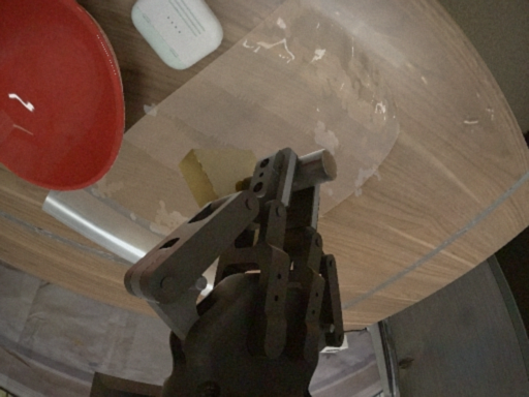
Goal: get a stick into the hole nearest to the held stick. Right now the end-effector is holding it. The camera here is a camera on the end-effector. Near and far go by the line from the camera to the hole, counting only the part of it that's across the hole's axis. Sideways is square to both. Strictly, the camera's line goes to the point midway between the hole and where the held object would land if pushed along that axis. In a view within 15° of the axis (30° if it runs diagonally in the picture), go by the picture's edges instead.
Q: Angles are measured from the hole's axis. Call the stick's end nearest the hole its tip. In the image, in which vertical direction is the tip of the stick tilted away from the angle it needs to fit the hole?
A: Up
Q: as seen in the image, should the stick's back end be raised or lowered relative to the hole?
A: it should be raised.
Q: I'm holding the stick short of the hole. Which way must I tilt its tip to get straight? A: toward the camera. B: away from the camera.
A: A
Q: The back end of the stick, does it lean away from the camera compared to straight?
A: No
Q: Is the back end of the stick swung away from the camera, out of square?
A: No
